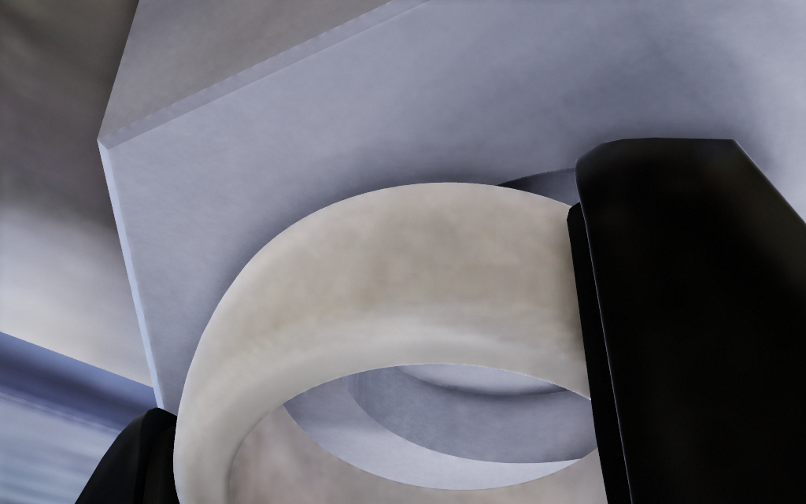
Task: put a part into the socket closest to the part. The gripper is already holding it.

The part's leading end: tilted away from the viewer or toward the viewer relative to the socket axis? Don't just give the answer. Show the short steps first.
Leading end at [452, 372]
10 mm back along its center line: [448, 464]
If it were straight, that would be at [464, 474]
The difference has a component of 10.6 px toward the viewer
At about 6.62 px/mm, that's 10.6 / 6.62 = 1.6 mm
Its rear end leans asin(1.6 / 10) = 9° that way, so its leading end points away from the viewer
Final answer: Away
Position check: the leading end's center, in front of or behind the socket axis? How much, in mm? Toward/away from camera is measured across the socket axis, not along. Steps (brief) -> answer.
Leading end at [452, 372], socket at [566, 342]
Gap along the axis ≈ 5.5 mm
Pushed straight in, it lands at [446, 322]
Its miss has a component of 38.9 px toward the viewer
Scale that way ≈ 6.63 px/mm
Offset = 38.9 / 6.63 = 5.9 mm
Final answer: 5.9 mm in front
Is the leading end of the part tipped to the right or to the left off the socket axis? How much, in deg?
6 degrees right
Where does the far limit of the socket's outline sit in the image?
[578, 459]
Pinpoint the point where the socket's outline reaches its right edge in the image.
[802, 303]
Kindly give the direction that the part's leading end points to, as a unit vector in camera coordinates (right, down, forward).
[0.07, -0.61, 0.79]
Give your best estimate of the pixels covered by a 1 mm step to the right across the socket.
10.6
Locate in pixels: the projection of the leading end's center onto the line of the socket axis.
[577, 390]
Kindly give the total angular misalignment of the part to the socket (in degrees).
11
